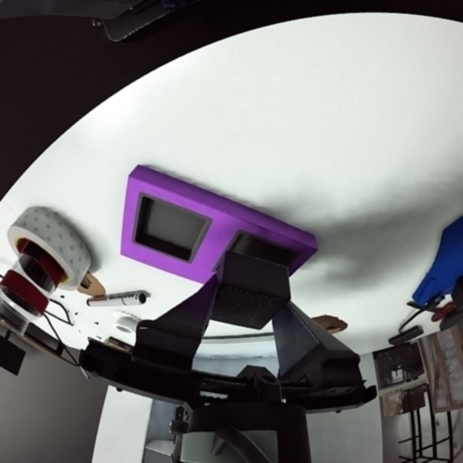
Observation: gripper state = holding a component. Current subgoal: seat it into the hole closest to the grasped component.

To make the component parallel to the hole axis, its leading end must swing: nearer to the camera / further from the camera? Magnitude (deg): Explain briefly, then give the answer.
Leading end at (246, 278)
30 mm back along its center line: (244, 310)
If it were straight, that would be at (244, 312)
The difference has a component of 1.1 px nearer to the camera
At about 0.64 px/mm, that's 1.1 / 0.64 = 1.7 mm
Its rear end leans asin(1.7 / 30) = 3° that way, so its leading end points further from the camera
Final answer: 3° nearer
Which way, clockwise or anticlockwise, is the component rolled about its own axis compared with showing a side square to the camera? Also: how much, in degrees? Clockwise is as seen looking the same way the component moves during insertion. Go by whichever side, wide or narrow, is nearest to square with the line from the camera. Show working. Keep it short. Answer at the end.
Across its leading end, its midline runs from (216, 270) to (273, 284)
Square to the camera, that would run from (215, 276) to (276, 278)
So it's rolled about 19° clockwise
Final answer: 19° clockwise
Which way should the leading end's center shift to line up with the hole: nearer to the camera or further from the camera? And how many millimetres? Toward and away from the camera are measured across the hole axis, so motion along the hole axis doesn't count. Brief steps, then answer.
Leading end at (246, 278), hole at (254, 263)
Gap along the axis ≈ 17.0 mm
Pushed straight in, it lands at (247, 261)
Its miss has a component of 1.5 px nearer to the camera
Scale that way ≈ 0.76 px/mm
Offset = 1.5 / 0.76 = 2.0 mm
Final answer: 2.0 mm further
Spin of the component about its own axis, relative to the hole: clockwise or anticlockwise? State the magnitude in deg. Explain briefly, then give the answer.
Across its leading end, its midline runs from (216, 270) to (273, 284)
Matched to the hole, that would run from (217, 268) to (272, 286)
So it's rolled about 6° anticlockwise
Final answer: 6° anticlockwise
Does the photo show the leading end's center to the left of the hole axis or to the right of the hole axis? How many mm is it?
6.1 mm left
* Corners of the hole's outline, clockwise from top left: (240, 232), (297, 254), (264, 286), (215, 270)
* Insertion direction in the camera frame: [0.08, -0.68, 0.73]
